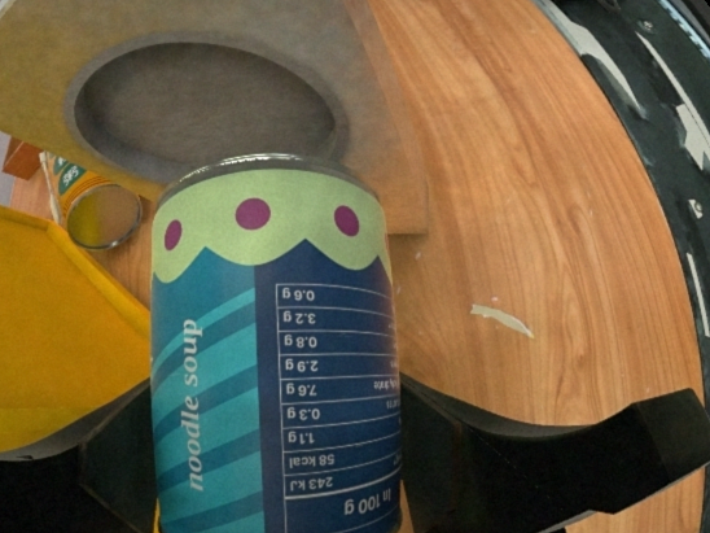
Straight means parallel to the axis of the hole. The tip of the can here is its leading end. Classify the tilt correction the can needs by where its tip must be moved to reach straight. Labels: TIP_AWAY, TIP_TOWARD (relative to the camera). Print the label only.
TIP_TOWARD
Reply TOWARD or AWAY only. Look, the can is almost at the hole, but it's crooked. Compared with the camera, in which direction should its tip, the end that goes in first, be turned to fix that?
TOWARD
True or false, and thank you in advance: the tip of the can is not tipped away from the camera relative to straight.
False
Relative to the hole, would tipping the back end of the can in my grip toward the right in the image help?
No
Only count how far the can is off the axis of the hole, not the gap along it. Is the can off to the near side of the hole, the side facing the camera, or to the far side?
far
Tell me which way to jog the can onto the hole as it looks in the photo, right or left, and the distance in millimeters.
Left, 27.6 millimeters
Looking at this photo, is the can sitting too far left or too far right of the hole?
It's sitting too far right.
